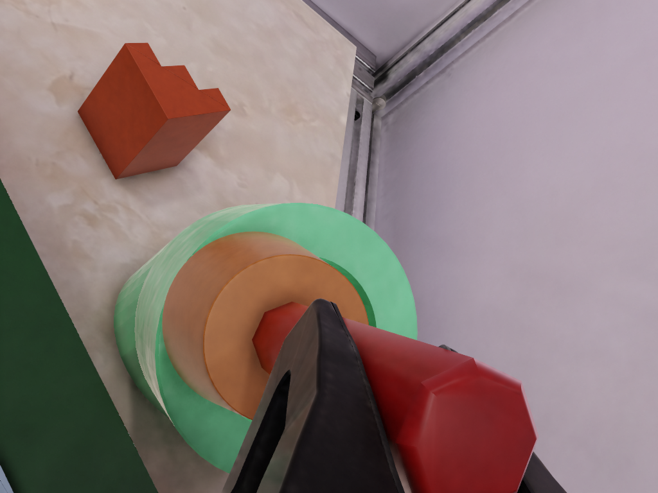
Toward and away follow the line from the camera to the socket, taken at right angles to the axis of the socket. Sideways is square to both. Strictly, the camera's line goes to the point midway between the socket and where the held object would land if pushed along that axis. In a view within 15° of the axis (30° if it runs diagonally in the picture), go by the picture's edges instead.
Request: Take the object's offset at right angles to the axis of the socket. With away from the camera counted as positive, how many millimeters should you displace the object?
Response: 22.3 mm
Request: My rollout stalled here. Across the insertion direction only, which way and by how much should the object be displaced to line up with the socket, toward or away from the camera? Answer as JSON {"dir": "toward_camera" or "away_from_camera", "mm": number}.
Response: {"dir": "away_from_camera", "mm": 22.3}
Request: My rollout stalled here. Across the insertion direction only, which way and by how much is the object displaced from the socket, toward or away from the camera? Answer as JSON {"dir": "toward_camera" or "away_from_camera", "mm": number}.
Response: {"dir": "toward_camera", "mm": 22.3}
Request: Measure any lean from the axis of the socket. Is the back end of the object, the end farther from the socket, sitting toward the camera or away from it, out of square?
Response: Toward the camera
